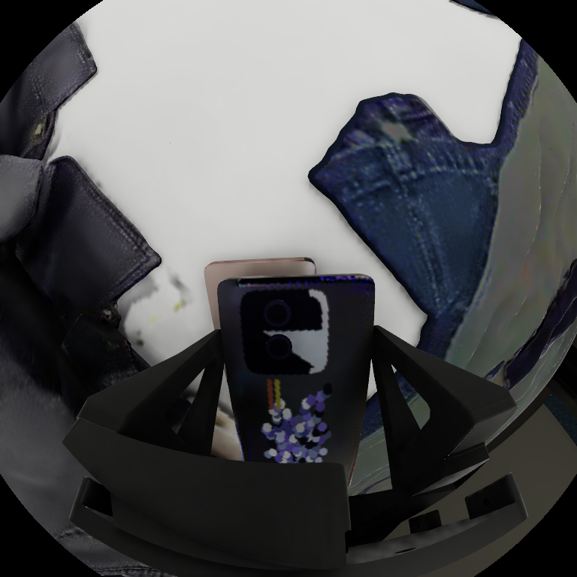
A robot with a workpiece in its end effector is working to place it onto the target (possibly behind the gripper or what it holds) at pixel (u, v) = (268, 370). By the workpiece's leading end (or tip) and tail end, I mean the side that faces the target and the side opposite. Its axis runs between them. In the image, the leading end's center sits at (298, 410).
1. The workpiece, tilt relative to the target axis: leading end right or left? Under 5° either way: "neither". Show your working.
Leading end at (298, 410)
10 mm back along its center line: (298, 421)
If it were straight, that would be at (298, 423)
The difference has a component of 0.4 px left
At about 1.76 px/mm, that's 0.4 / 1.76 = 0.2 mm
Its tail end leans asin(0.2 / 10) = 1° that way, so its leading end points right
=> neither
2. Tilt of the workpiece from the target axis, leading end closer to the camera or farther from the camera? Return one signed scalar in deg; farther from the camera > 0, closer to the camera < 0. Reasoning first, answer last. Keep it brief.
Leading end at (298, 410)
10 mm back along its center line: (298, 421)
If it were straight, that would be at (298, 423)
The difference has a component of 2.2 px closer to the camera
At about 1.0 px/mm, that's 2.2 / 1.0 = 2.2 mm
Its tail end leans asin(2.2 / 10) = 13° that way, so its leading end points farther from the camera
=> 13
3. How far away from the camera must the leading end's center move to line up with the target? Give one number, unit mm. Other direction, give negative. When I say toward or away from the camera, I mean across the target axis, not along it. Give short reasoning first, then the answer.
Leading end at (298, 410), target at (268, 370)
Gap along the axis ≈ 38.5 mm
Pushed straight on, it lands at (298, 370)
Its miss has a component of 2.7 px closer to the camera
Scale that way ≈ 1.01 px/mm
Offset = 2.7 / 1.01 = 2.7 mm
=> 2.7
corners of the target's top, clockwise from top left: (201, 265), (316, 260), (313, 431), (240, 430)
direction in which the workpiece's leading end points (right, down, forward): [0.03, -0.15, 0.99]
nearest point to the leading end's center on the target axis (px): (262, 410)
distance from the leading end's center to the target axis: 22.3 mm
